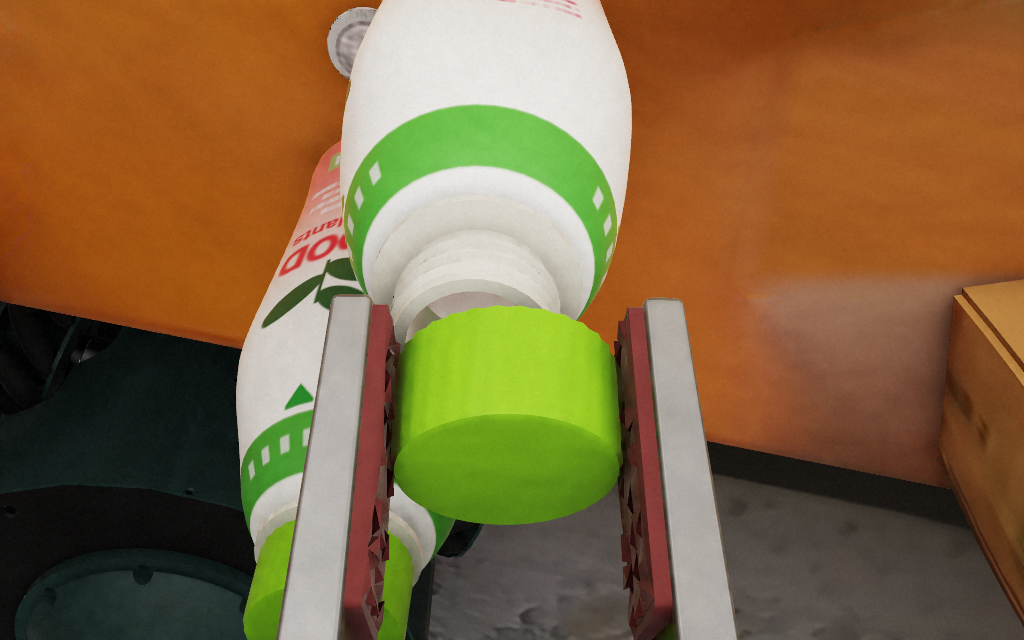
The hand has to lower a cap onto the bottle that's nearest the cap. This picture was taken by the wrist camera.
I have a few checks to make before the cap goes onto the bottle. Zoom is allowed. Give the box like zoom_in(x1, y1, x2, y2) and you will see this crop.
zoom_in(330, 210, 740, 620)
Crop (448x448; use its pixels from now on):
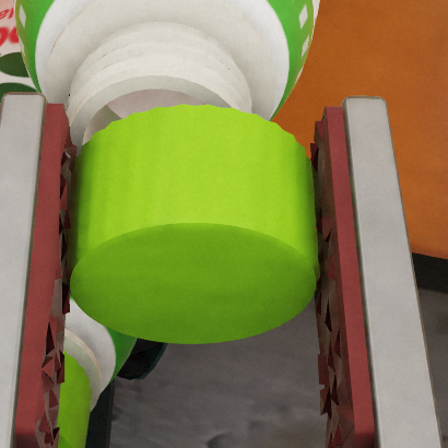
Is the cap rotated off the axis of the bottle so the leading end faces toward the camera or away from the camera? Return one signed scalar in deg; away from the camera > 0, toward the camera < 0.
-16
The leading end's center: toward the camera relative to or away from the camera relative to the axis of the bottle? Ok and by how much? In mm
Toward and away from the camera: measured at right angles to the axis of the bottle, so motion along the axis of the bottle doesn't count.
Toward, 0.3 mm
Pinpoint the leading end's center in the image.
x=192, y=180
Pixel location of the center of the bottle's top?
x=157, y=151
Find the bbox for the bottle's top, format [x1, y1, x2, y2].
[66, 75, 247, 219]
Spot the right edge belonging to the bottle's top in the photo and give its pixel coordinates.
x=249, y=154
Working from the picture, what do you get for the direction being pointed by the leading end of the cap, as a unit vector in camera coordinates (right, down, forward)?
[-0.01, -0.78, 0.63]
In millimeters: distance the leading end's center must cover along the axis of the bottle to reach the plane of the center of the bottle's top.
6.5 mm
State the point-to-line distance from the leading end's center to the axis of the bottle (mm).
4.8 mm
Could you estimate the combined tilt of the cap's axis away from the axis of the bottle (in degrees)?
16°
